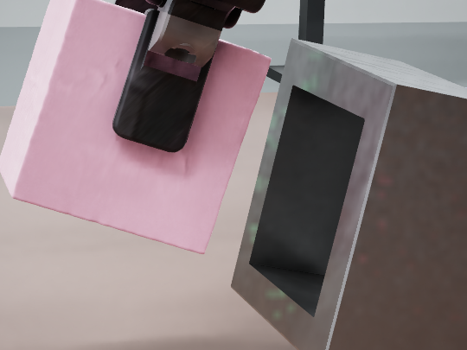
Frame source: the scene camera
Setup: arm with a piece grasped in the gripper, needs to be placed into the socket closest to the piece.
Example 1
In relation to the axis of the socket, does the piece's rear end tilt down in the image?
No
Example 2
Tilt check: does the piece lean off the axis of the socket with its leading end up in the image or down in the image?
Down
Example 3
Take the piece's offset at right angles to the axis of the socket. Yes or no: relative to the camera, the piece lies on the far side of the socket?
No
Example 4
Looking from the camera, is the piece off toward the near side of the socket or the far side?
Near side
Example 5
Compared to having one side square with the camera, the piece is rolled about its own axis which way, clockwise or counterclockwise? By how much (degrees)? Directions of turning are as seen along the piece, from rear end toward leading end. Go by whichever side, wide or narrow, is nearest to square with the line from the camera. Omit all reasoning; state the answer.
5° clockwise
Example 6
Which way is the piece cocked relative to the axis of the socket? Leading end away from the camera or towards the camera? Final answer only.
Towards
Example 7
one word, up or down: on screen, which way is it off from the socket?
up
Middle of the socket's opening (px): (303, 196)
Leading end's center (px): (220, 144)
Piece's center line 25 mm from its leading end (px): (145, 120)
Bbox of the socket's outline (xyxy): [248, 82, 365, 319]
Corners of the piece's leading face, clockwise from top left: (231, 40), (275, 59), (207, 258), (172, 219)
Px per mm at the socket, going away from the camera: 1.2
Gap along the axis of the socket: 32 mm
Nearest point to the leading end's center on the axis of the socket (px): (210, 179)
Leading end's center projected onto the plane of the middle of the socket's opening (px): (313, 161)
